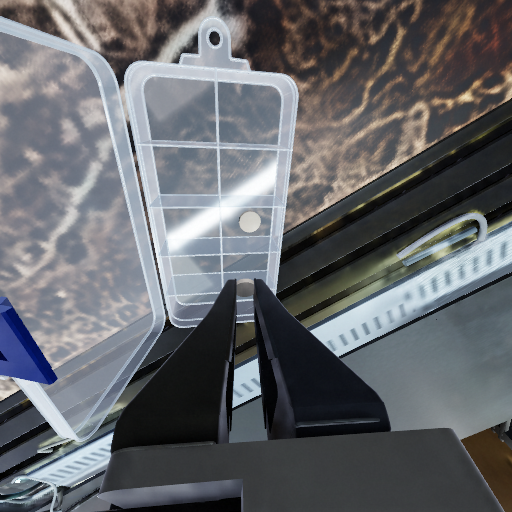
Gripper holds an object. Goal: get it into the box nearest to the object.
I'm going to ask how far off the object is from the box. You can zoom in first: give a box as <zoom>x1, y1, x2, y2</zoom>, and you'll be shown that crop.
<zoom>200, 210, 330, 340</zoom>
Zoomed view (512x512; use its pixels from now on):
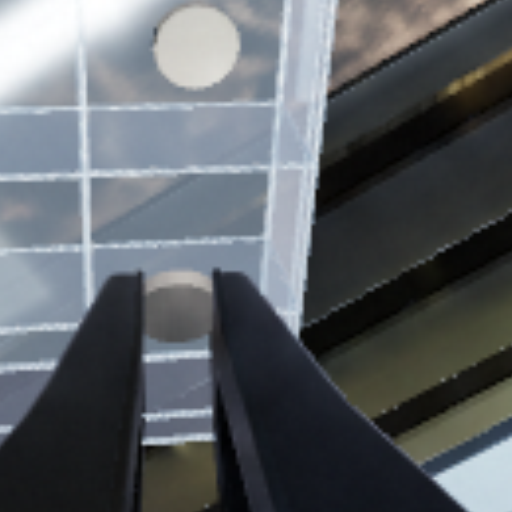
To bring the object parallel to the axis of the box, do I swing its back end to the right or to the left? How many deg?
right, 7 degrees
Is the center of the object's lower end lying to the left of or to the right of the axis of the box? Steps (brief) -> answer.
Leading end at (176, 293), box at (200, 247)
Gap along the axis ≈ 6.2 mm
Pushed straight in, it lands at (171, 266)
Its miss has a component of 32.1 px to the left
Scale that way ≈ 7.16 px/mm
Offset = 32.1 / 7.16 = 4.5 mm
Final answer: left
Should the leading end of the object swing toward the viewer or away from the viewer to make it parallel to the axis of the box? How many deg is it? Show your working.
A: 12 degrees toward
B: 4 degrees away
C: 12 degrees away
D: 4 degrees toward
If it were straight, the object would be seen about 38° from end-on
It's seen about 50° from end-on
Its back end leans 50 - 38 = 12° away from the viewer, so its leading end points toward the viewer
Final answer: C
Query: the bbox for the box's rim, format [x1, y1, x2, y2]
[89, 167, 312, 322]
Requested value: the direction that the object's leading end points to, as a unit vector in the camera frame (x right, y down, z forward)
[-0.08, -0.67, 0.73]
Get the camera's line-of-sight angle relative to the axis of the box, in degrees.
36 degrees
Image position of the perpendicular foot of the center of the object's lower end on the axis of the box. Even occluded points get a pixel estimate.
(206, 273)
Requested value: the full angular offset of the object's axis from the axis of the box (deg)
13 degrees
